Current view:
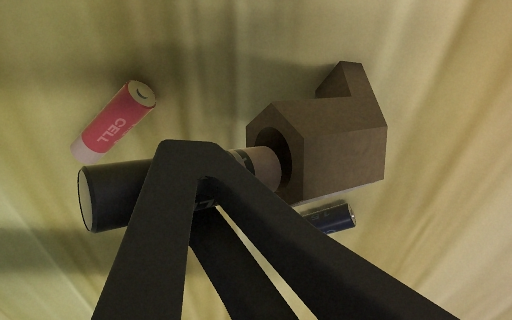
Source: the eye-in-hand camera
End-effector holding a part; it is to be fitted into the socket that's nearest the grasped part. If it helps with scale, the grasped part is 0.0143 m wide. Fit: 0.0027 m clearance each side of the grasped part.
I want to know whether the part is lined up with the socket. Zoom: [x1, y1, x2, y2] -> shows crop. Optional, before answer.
[90, 10, 400, 320]
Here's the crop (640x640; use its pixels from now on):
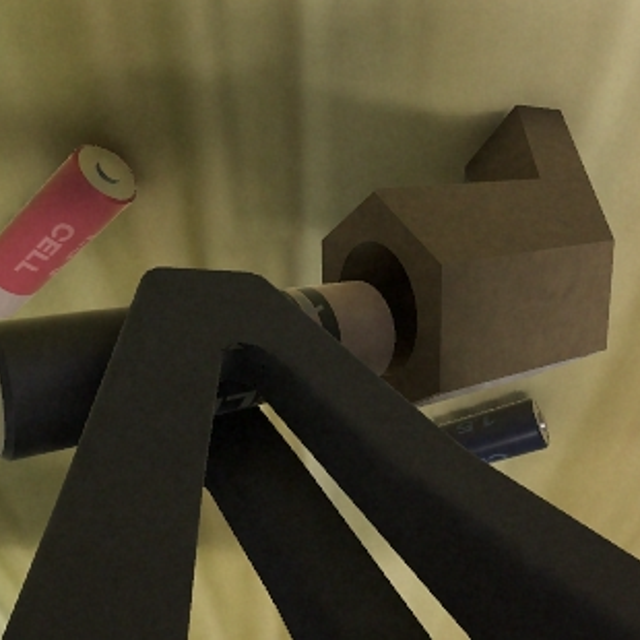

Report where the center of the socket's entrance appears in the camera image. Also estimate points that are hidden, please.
(374, 308)

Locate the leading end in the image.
(369, 329)

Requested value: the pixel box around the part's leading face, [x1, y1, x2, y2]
[340, 281, 402, 376]

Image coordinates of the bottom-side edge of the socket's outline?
(386, 375)

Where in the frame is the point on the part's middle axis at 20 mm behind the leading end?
(250, 349)

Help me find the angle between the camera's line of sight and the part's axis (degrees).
50

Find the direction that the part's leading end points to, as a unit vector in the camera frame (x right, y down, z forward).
[0.79, -0.11, 0.61]

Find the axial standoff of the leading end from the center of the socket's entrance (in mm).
1.3

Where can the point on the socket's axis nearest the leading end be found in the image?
(367, 310)

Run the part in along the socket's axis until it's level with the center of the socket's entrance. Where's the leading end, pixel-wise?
(377, 327)

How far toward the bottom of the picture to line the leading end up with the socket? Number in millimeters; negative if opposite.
-2.8

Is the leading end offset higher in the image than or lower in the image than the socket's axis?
Lower

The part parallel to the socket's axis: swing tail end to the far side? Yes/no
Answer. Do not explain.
Yes

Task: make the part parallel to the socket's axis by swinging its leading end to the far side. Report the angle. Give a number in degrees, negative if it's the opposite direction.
-6

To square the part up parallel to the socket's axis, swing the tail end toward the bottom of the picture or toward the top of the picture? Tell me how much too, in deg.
1° down
